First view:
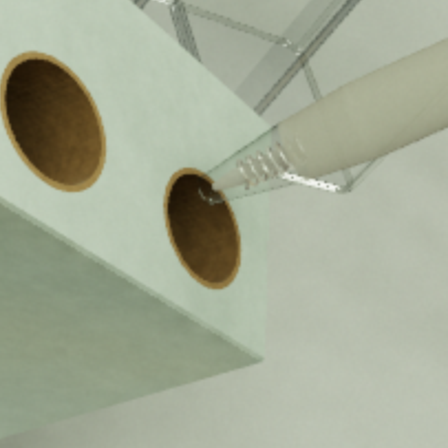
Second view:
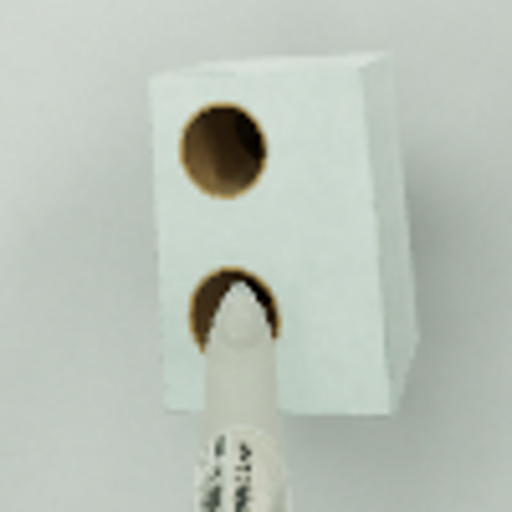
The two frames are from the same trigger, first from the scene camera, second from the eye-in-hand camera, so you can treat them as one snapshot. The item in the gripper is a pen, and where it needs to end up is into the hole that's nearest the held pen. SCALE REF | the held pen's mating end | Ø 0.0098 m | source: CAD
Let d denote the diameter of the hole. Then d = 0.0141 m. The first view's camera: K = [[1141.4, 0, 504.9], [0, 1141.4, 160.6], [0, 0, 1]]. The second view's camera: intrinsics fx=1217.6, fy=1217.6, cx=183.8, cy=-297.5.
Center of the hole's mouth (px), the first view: [204, 228]
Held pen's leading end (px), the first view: [203, 192]
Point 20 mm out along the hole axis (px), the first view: [344, 180]
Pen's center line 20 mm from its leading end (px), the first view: [352, 125]
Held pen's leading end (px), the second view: [240, 294]
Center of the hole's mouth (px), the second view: [233, 317]
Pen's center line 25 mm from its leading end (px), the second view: [241, 359]
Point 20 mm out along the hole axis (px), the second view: [203, 352]
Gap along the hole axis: 2.8 mm
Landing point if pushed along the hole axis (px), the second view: [244, 290]
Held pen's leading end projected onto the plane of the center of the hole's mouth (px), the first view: [184, 198]

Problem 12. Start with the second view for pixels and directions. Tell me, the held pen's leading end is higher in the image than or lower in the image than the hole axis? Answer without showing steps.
Higher

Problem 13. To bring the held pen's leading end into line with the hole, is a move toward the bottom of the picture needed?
Yes

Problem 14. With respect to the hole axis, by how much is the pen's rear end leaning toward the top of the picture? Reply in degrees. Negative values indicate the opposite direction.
-7

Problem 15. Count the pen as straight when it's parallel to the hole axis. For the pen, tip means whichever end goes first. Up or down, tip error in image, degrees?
Up 7°

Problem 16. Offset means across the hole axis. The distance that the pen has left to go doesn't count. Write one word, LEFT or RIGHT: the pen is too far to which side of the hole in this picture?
RIGHT

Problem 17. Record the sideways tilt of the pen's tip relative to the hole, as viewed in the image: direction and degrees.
Left, 13°

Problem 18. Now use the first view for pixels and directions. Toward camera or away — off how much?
2.0 mm toward the camera.

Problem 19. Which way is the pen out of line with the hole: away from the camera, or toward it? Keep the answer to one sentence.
It is out of line toward the camera.
